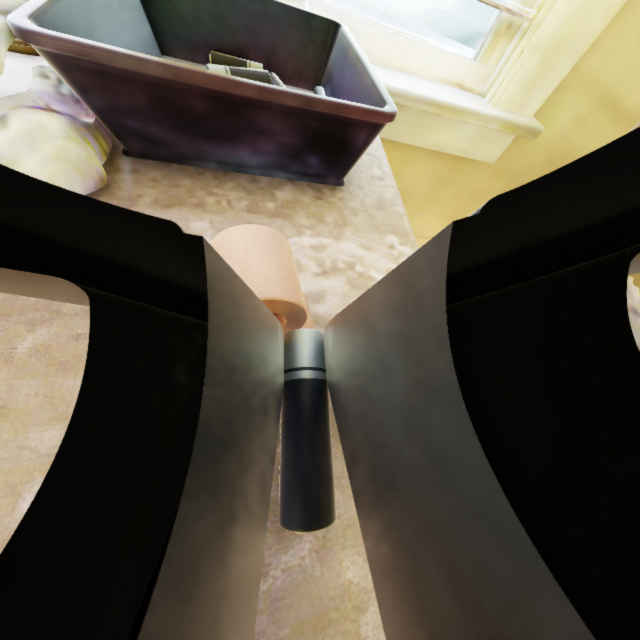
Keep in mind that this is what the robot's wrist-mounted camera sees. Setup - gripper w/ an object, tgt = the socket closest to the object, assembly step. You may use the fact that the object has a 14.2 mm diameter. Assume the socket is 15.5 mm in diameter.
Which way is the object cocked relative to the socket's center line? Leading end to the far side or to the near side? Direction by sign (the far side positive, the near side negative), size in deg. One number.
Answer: -1
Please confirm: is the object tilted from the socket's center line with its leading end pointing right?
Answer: yes
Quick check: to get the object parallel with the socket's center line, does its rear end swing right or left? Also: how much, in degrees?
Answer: 11° right
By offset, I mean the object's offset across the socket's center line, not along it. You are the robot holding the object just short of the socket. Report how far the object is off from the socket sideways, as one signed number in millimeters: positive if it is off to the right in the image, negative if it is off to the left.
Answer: +12.7 mm
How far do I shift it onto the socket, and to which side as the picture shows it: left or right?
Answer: 12.7 mm to the left
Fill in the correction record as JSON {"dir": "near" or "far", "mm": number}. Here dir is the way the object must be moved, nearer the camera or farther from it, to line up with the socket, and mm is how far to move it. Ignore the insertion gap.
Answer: {"dir": "near", "mm": 4.5}
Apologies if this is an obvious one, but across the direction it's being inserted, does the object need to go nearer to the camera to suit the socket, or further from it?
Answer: nearer
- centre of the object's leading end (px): (303, 333)
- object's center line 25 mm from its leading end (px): (305, 413)
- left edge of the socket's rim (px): (236, 329)
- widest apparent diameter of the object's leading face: 42 px
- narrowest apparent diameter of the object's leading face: 16 px
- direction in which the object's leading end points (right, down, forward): [-0.05, -0.90, 0.43]
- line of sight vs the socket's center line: 63°
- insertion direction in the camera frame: [-0.23, -0.87, 0.43]
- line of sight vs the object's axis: 68°
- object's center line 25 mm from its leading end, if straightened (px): (321, 411)
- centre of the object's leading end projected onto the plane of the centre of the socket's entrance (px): (301, 323)
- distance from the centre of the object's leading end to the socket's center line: 13.5 mm
